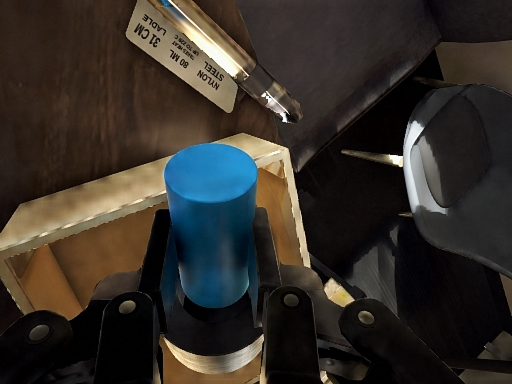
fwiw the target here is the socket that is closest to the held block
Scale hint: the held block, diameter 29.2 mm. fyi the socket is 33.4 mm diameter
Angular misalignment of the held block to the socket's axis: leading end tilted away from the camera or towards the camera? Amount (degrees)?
11° towards
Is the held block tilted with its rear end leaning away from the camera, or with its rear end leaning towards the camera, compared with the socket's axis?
away
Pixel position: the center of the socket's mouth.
(215, 283)
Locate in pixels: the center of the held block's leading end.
(215, 277)
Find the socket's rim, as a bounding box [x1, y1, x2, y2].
[177, 249, 253, 322]
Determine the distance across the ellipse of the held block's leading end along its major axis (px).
69
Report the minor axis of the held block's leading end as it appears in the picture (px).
58
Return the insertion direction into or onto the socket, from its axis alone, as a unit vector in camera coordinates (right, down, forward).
[-0.06, 0.60, 0.80]
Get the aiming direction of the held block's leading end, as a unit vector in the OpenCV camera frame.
[-0.06, 0.74, 0.67]
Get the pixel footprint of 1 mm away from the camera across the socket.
2.2
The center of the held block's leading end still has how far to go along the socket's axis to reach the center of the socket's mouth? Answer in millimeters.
6 mm
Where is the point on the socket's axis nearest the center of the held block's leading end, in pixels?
(214, 278)
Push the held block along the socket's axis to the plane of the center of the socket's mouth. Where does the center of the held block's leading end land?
(216, 283)
